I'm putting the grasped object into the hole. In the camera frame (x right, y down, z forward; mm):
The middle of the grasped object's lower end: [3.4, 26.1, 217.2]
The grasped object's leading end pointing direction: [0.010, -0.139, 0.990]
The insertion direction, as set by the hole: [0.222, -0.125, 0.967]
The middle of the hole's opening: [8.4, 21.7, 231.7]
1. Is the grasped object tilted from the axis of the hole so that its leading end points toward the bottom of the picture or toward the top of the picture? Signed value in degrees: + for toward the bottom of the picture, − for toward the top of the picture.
-0.6
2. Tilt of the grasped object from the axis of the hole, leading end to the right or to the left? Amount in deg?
left, 12.2°
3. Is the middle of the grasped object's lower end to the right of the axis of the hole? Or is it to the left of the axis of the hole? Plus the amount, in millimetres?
left, 1.5 mm
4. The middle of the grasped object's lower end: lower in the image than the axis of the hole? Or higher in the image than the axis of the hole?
lower
